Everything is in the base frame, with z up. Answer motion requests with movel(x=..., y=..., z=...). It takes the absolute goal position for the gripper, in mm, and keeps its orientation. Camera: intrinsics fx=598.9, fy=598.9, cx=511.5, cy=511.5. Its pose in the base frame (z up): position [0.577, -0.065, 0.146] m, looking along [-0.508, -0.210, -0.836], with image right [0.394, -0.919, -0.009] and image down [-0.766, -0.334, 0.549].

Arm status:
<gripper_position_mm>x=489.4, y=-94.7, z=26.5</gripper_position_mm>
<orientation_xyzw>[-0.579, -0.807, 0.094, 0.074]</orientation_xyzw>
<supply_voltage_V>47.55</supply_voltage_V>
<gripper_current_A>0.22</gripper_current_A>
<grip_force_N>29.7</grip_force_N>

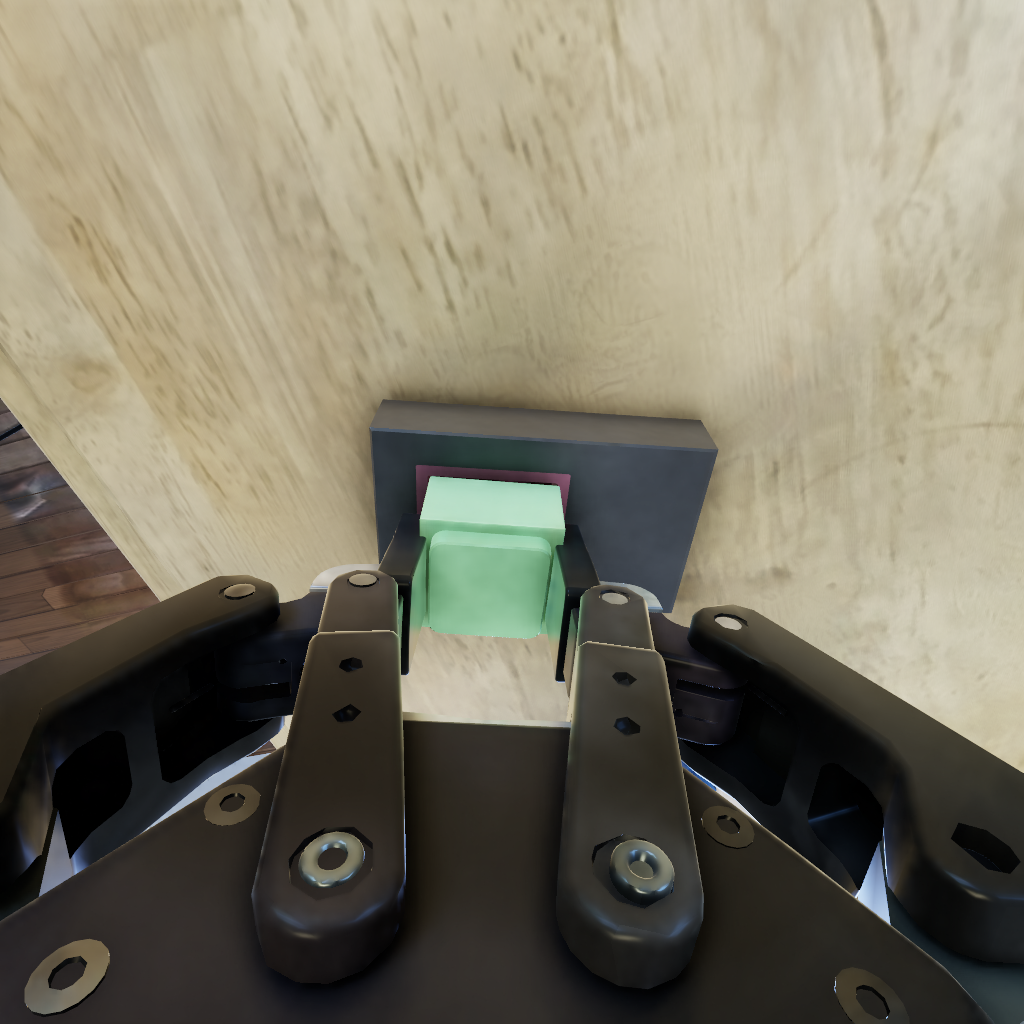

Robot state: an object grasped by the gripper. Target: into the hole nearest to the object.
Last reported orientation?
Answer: [-0.579, -0.807, 0.094, 0.074]
